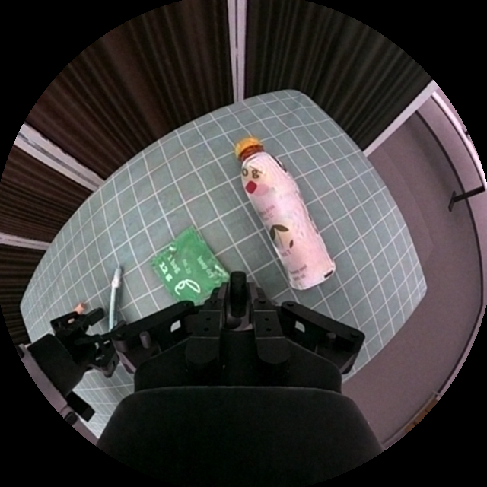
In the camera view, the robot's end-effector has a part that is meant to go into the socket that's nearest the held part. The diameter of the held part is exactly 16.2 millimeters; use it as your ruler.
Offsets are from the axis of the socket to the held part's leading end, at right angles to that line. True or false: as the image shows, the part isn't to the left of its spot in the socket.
True
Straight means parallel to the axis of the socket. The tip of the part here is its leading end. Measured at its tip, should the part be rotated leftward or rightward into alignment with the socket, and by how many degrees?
Rightward, 2°
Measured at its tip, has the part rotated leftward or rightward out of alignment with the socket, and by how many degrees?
Leftward, 2°
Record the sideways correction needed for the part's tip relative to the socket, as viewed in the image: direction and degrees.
Right, 2°
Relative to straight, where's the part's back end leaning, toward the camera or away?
It's leaning away from the camera.
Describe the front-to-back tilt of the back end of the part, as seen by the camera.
Leaning away from the camera
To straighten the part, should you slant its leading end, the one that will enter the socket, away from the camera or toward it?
away
